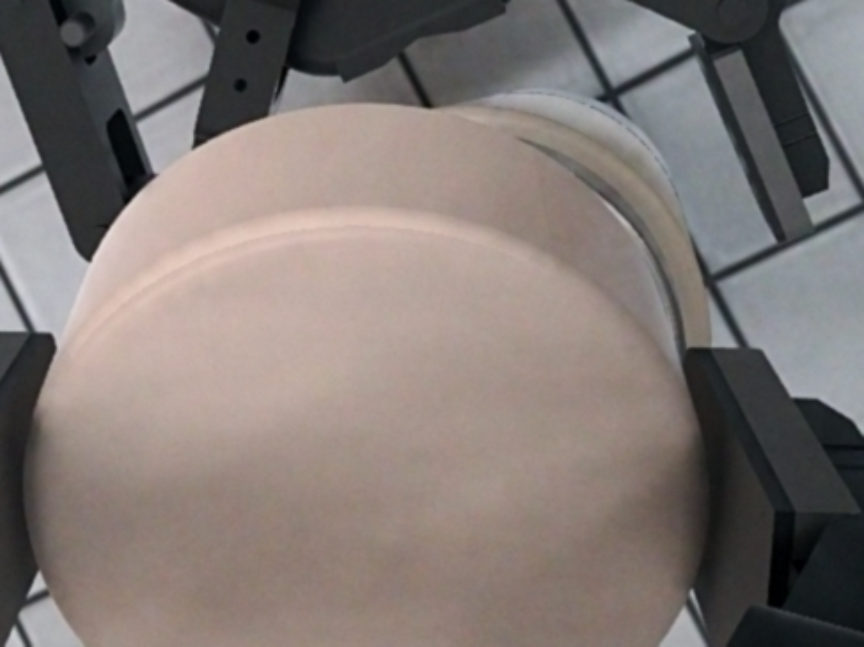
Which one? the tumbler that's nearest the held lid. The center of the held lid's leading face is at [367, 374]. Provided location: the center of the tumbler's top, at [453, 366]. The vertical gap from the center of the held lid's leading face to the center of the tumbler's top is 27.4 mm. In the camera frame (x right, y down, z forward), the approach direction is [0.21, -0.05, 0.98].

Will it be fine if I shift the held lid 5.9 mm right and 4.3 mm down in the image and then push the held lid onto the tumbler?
Not yet. Swing the held lid's tail end 8° left and 21° up in the image, pivoting on its leading end. Then make that move, and guide it straight on.
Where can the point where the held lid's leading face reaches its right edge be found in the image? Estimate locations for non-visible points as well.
[669, 363]
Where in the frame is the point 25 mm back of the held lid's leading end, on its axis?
[361, 524]
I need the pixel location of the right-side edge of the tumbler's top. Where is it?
[690, 376]
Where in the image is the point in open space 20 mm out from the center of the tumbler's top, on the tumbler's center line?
[431, 401]
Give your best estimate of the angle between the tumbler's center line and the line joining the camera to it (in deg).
13°
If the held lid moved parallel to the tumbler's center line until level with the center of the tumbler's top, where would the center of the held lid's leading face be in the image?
[406, 330]
